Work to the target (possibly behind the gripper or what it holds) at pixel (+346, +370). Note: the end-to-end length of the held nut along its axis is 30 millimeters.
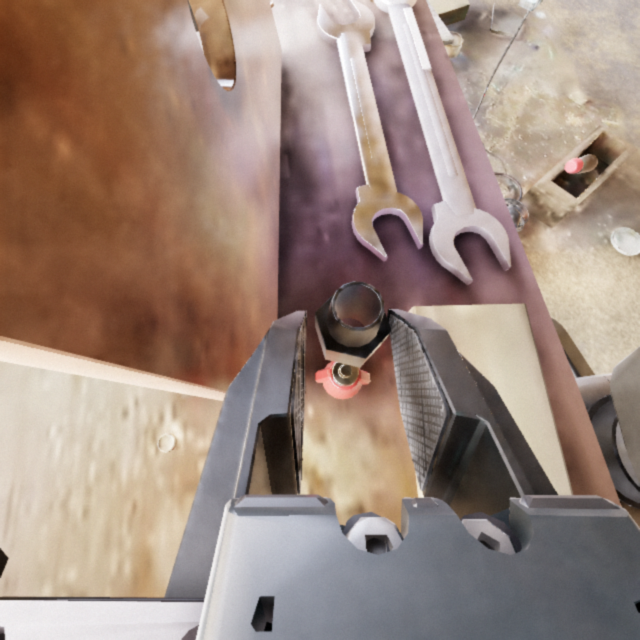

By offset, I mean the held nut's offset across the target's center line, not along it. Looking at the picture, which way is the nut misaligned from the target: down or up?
Up

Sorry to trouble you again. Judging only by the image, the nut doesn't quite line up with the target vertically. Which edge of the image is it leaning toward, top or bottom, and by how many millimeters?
Top, 10.4 mm

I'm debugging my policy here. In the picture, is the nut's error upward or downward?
Upward
